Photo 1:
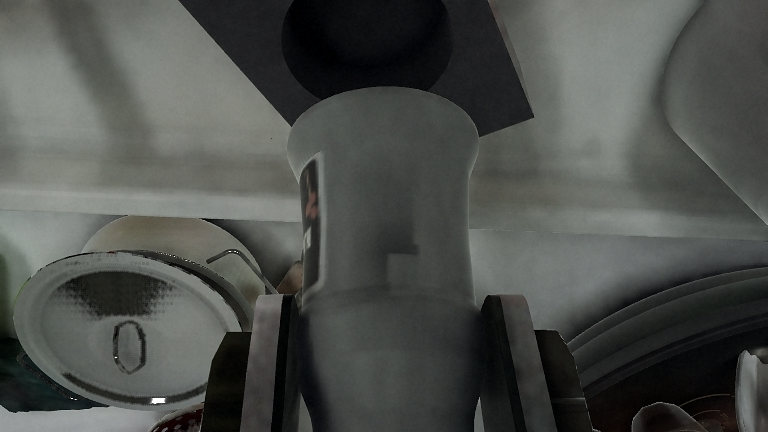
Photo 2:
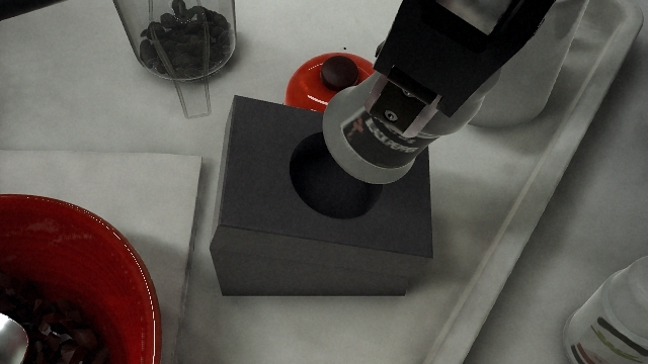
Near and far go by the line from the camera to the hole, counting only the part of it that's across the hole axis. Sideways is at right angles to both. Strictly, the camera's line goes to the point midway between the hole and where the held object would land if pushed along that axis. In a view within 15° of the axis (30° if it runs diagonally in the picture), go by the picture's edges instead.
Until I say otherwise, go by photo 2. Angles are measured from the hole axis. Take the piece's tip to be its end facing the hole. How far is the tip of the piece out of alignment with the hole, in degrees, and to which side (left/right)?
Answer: 9.7 degrees, left
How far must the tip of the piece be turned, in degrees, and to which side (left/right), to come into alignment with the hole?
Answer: 9.7 degrees, right
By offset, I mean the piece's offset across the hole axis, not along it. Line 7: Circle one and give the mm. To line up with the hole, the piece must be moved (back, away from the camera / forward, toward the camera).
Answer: Forward, toward the camera, 2.9 mm
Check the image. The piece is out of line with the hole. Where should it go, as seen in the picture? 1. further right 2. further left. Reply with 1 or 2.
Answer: 2
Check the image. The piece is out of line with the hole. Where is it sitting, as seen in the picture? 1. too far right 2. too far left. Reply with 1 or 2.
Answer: 1
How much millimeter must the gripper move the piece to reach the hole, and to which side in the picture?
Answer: 2.2 mm to the left
